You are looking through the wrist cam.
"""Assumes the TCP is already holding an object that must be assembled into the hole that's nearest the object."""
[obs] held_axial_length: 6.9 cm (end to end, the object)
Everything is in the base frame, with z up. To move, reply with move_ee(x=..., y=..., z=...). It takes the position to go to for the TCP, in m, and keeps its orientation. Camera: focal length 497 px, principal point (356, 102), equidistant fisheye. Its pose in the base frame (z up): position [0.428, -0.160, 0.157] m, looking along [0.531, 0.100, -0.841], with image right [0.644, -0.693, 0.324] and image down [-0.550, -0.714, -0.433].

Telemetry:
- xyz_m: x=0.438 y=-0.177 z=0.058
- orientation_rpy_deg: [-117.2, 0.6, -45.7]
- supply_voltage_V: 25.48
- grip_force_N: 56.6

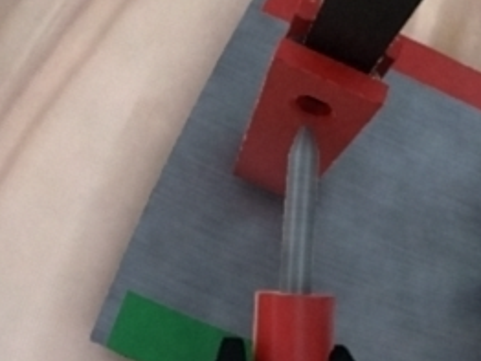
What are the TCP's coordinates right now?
x=0.438 y=-0.177 z=0.058

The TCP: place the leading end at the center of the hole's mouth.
move_ee(x=0.441, y=-0.175, z=0.060)
